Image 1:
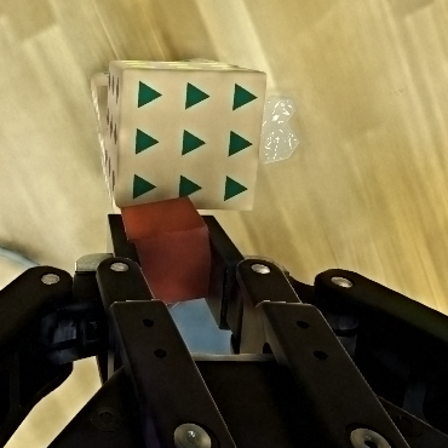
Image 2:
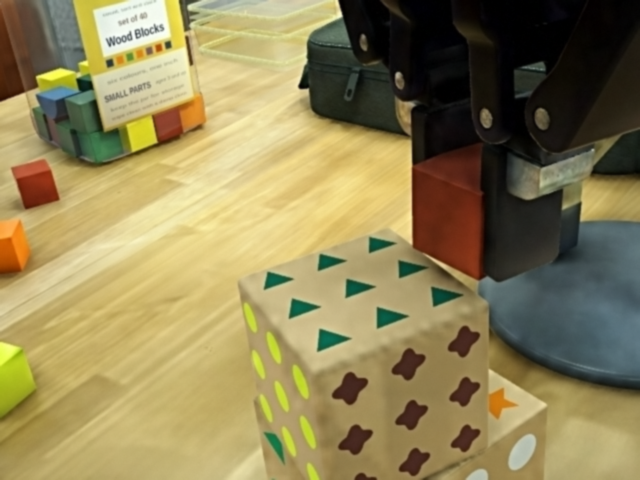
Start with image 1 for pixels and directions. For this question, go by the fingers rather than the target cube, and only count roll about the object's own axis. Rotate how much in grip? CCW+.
-11.2°
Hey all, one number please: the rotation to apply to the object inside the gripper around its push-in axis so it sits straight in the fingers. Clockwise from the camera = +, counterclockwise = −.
11.2°
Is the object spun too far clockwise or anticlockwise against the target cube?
anticlockwise
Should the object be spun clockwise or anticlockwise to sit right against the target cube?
clockwise
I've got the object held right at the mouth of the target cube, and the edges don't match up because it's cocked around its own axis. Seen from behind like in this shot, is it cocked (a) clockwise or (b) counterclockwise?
b
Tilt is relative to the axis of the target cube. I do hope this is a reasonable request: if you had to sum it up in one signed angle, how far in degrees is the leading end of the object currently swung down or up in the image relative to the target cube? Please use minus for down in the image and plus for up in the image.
+1.7°
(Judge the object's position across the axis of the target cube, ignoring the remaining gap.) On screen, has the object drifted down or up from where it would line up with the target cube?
Down
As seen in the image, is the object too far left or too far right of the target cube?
Too far left
